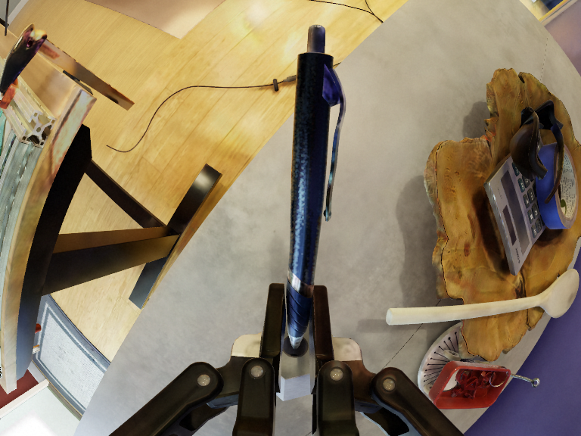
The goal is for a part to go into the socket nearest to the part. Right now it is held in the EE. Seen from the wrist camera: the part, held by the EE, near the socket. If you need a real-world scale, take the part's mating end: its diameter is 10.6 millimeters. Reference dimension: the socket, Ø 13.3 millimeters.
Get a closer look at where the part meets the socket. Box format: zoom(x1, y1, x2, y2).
zoom(240, 280, 340, 380)
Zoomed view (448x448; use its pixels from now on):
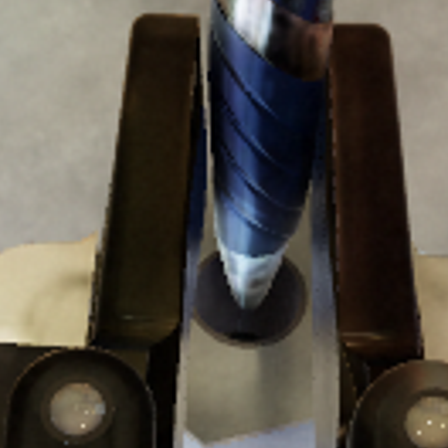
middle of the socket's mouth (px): [247, 294]
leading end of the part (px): [248, 300]
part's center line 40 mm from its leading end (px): [269, 73]
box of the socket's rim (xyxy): [193, 250, 300, 341]
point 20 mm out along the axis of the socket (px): [257, 214]
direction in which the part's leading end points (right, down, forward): [-0.04, 0.89, 0.45]
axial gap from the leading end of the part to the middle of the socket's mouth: 1.5 mm
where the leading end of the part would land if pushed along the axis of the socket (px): [247, 306]
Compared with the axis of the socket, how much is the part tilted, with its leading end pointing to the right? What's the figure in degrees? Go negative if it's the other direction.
1.2
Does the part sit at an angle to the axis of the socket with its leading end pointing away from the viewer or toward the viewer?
toward
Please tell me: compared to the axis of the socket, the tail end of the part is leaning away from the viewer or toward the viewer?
away
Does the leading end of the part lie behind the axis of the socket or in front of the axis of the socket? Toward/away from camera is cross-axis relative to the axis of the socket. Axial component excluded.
in front
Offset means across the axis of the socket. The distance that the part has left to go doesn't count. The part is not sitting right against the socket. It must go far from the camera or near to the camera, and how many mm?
Far from the camera, by 1.6 mm.
